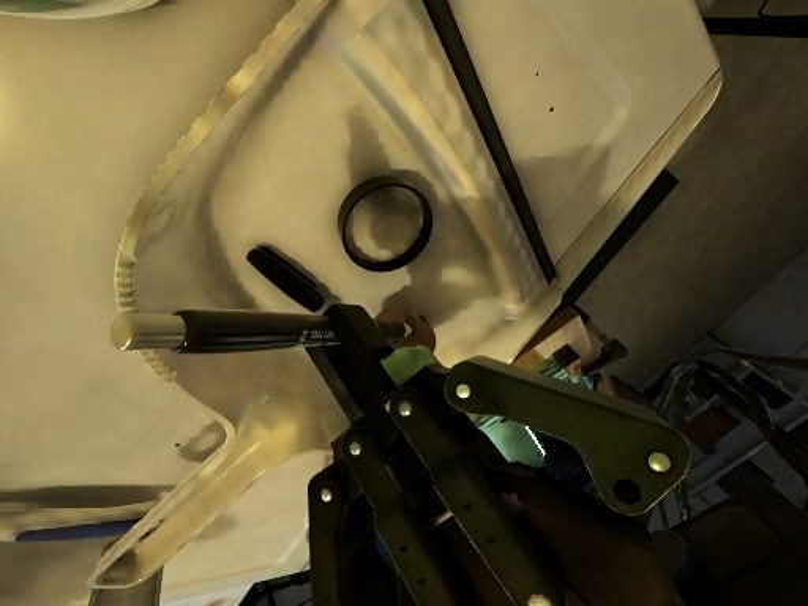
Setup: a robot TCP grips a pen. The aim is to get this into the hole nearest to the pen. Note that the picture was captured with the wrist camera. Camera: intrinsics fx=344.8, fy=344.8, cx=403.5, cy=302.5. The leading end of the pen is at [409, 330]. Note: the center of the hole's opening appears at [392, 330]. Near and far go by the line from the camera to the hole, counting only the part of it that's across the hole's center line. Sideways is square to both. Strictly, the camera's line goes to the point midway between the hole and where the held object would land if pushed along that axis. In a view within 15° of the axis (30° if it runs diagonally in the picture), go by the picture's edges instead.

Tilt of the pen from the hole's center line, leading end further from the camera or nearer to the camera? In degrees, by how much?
6 deg further

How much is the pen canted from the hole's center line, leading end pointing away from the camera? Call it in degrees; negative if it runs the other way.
6

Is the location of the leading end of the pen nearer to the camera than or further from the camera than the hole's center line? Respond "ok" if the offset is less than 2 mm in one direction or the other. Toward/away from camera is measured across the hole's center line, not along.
Nearer

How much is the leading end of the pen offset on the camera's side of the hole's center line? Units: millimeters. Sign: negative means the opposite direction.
11.4
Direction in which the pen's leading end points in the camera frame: [0.38, 0.07, 0.92]
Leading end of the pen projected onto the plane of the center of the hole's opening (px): [411, 331]

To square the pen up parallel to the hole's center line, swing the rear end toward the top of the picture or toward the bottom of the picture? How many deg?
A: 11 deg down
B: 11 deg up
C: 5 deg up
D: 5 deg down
B
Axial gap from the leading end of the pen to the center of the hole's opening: 3.2 mm
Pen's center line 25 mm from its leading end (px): [391, 330]
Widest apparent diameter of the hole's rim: 28 px
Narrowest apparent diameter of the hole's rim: 25 px
